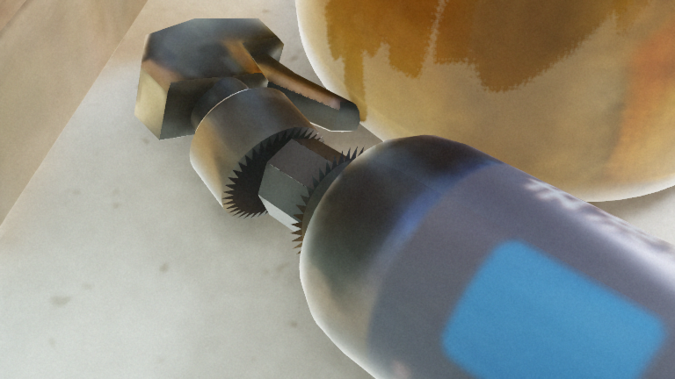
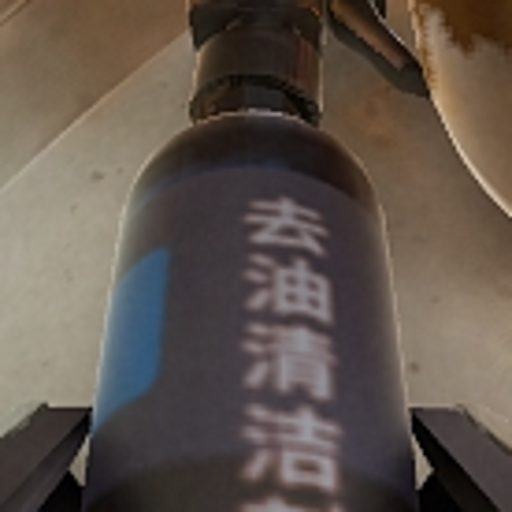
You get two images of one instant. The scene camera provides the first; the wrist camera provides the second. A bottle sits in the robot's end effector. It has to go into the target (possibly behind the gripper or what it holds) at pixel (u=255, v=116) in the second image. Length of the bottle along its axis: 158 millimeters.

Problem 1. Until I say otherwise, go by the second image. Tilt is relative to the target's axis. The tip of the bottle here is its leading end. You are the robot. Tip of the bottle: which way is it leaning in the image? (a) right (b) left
b
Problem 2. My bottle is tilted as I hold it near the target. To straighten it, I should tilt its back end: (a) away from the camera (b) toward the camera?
a
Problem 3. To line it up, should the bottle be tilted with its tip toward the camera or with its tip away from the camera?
Tilt it 16° with its tip toward the camera.
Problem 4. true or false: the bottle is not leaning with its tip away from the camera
false
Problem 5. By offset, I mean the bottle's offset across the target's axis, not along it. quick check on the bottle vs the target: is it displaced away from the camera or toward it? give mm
toward the camera, 4.1 mm
